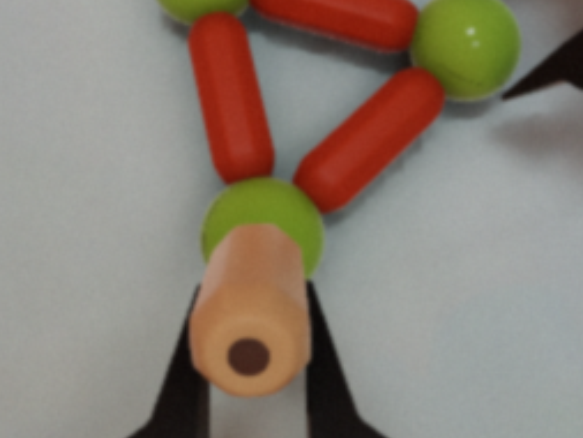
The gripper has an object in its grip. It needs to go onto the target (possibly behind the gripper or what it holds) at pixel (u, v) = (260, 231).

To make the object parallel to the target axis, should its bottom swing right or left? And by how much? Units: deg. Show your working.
Bottom at (261, 228)
50 mm back along its center line: (254, 295)
If it were straight, that would be at (252, 193)
The difference has a component of 0.7 px right
At about 5.76 px/mm, that's 0.7 / 5.76 = 0.1 mm
Its back end leans asin(0.1 / 50) = 0° that way
Final answer: 0°
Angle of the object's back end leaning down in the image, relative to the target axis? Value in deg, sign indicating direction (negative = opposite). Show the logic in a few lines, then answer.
Bottom at (261, 228)
50 mm back along its center line: (254, 295)
If it were straight, that would be at (252, 193)
The difference has a component of 101.1 px down in the image
At about 5.67 px/mm, that's 101.1 / 5.67 = 17.8 mm
Its back end leans asin(17.8 / 50) = 21° that way, so its bottom points up in the image
Final answer: 21
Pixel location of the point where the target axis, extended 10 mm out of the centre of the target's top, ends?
(259, 226)
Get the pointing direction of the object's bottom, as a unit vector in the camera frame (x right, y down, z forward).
[0.03, 0.00, 1.00]
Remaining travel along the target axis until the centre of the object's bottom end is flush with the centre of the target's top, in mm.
Hard to tell from nearly end-on: probably 0 to 13 mm. A side view would settle it.
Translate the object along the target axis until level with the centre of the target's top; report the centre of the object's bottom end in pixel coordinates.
(262, 232)
